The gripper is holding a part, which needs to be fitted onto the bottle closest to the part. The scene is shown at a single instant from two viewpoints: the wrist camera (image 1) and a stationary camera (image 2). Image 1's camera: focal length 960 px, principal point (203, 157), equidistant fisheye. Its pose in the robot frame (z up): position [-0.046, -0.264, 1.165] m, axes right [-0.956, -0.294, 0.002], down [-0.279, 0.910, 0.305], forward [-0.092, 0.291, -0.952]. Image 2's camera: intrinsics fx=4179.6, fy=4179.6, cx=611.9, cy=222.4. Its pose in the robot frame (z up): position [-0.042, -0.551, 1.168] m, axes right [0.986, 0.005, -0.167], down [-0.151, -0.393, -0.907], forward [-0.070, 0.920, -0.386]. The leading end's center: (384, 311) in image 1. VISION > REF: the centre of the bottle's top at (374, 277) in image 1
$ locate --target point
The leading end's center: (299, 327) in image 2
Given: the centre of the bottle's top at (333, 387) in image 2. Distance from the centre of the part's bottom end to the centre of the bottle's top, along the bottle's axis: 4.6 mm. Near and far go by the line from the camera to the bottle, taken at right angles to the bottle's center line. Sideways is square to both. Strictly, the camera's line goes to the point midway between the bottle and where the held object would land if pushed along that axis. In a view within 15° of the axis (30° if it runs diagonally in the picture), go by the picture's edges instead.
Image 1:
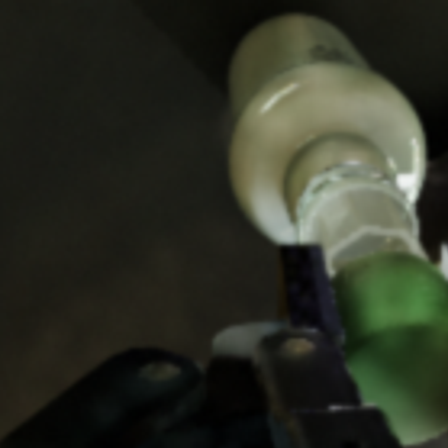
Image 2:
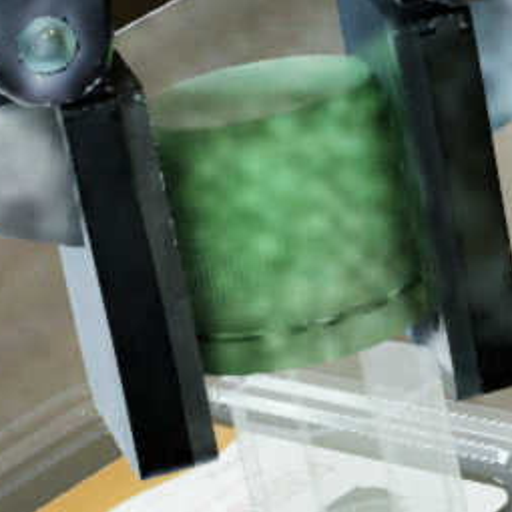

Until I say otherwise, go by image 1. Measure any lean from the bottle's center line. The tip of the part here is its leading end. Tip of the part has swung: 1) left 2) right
2
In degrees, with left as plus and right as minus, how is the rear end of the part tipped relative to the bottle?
+3°
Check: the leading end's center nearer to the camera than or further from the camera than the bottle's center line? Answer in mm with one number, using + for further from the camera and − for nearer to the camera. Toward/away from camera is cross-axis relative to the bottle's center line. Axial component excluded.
4.7
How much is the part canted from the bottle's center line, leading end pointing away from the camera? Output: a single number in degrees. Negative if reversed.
-5
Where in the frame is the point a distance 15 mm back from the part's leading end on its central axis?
(397, 361)
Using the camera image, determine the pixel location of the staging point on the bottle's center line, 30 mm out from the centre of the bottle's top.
(407, 360)
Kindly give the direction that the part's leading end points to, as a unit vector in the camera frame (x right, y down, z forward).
[0.02, -0.41, 0.91]
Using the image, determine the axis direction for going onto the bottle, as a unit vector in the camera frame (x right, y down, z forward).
[0.00, -0.31, 0.95]
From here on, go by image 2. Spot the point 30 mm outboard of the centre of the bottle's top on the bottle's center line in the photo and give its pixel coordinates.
(268, 85)
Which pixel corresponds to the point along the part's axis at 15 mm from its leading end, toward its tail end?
(266, 174)
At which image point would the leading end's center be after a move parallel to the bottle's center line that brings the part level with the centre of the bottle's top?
(308, 372)
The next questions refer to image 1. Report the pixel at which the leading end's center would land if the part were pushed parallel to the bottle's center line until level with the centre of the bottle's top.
(380, 299)
